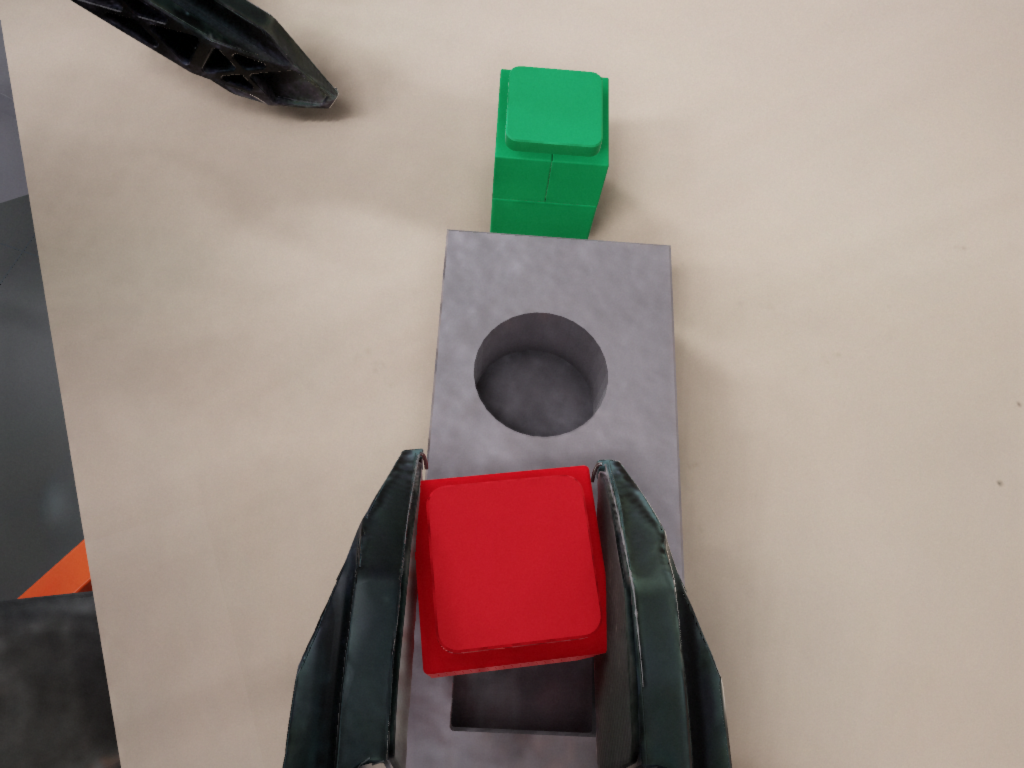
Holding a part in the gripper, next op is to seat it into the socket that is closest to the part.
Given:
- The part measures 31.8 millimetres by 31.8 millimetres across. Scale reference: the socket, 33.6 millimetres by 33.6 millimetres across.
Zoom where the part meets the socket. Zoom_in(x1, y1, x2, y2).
zoom_in(250, 278, 740, 768)
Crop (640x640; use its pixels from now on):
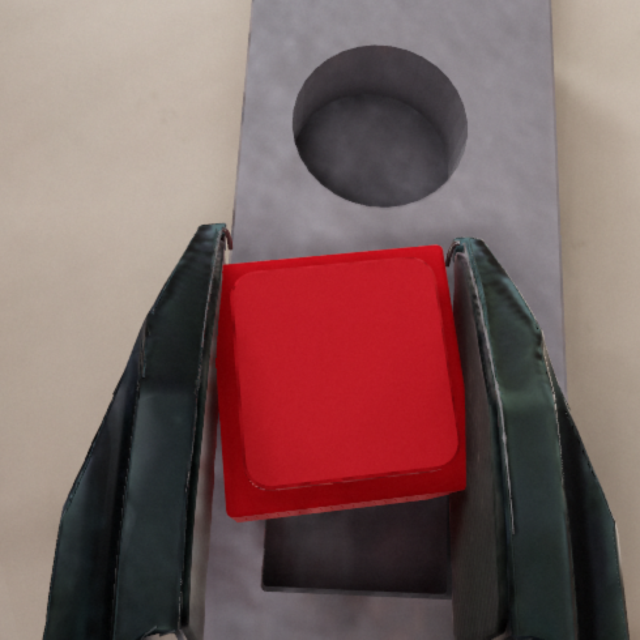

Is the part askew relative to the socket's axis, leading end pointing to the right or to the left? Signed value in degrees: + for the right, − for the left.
-1

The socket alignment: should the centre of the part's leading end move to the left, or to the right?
Right

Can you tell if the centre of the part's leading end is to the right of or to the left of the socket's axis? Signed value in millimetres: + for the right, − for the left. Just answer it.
-7.8

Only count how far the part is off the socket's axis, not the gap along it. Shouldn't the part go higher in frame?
No

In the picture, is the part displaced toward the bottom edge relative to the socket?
No

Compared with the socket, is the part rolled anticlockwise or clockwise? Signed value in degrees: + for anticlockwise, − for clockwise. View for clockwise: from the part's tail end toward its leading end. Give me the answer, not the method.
9

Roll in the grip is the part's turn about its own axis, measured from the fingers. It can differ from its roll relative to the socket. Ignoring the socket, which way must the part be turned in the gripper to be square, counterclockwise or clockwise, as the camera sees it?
It must be turned clockwise in the gripper.

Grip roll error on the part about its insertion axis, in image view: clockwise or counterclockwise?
counterclockwise
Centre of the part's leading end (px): (323, 408)
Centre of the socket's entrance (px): (369, 484)
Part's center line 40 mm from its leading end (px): (341, 370)
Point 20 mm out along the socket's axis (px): (380, 477)
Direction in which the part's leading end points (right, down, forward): [-0.07, 0.37, 0.93]
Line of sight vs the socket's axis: 6°

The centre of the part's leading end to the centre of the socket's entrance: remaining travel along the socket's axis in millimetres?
Can't tell exactly from nearly end-on: roughly 0 to 11 mm. A side view would settle it.
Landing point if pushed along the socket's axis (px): (322, 412)
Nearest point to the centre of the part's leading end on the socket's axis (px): (372, 482)
